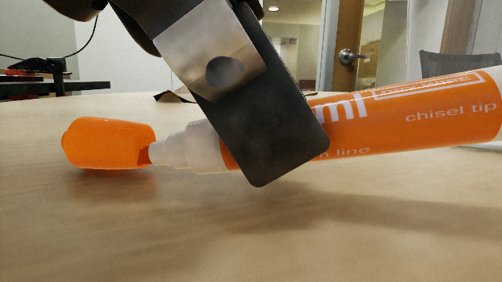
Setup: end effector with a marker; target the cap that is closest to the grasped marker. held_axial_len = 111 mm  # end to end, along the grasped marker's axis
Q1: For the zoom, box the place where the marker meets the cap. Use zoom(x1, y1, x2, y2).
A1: zoom(70, 90, 230, 250)
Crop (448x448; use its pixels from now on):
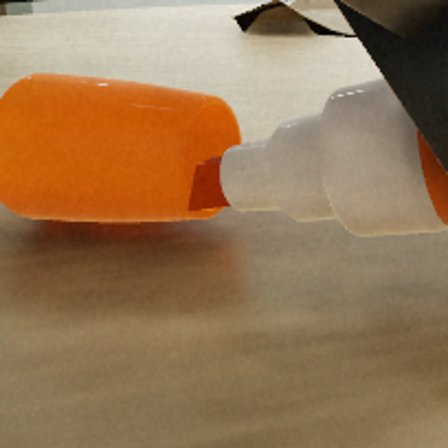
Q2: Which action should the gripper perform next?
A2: Swing the marker's rear end 11° toward the bottom of the picture and 4° further from the camera, pivoting on its leading end. Shift the marker 4.5 mm toward the top of the picture and 6.9 mm further from the camera. Then slide it straight in.
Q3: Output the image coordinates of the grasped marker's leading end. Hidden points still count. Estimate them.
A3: (192, 194)
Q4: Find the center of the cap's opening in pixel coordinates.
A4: (213, 157)
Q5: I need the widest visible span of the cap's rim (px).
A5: 106
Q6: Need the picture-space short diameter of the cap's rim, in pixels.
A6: 55
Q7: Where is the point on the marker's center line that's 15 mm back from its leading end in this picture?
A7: (316, 176)
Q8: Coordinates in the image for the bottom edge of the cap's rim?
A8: (208, 210)
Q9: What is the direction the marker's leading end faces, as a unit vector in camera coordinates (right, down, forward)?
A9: [-0.97, 0.14, 0.19]
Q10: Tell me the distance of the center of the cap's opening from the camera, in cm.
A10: 10.1 cm
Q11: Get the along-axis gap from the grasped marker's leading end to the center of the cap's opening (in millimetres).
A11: 1.7
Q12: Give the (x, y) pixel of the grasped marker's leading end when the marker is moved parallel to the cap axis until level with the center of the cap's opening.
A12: (178, 193)
